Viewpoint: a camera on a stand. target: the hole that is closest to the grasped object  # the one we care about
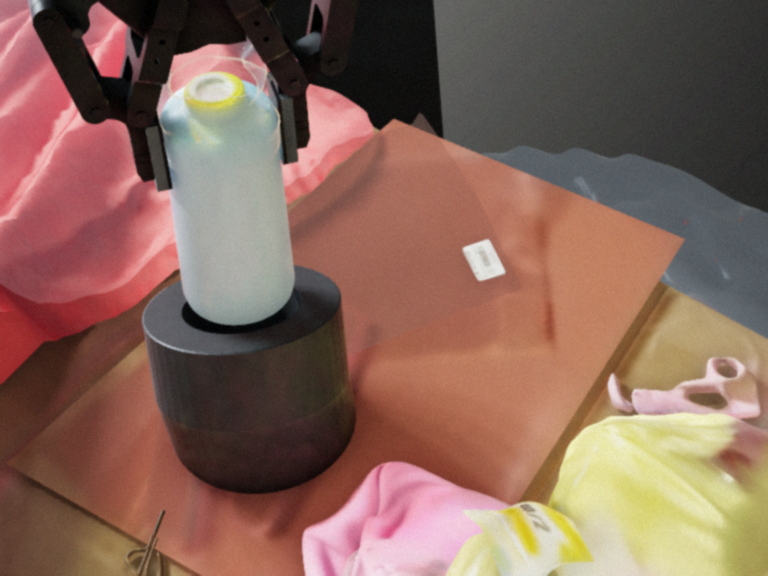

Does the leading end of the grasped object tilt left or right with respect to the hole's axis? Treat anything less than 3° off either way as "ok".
ok
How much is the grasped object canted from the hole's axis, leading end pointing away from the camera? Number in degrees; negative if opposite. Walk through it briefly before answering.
If it were straight, the grasped object would be seen about 64° from end-on
It's seen about 46° from end-on
Its rear end leans 64 - 46 = 18° towards the camera, so its leading end points away from the camera
=> +18
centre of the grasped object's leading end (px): (239, 288)
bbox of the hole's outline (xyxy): [181, 278, 301, 334]
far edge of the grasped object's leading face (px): (234, 252)
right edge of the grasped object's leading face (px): (293, 281)
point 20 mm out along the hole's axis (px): (236, 268)
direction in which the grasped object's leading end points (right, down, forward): [0.03, 0.71, 0.70]
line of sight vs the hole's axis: 64°
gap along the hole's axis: 8.9 mm
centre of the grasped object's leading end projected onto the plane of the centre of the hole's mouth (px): (241, 305)
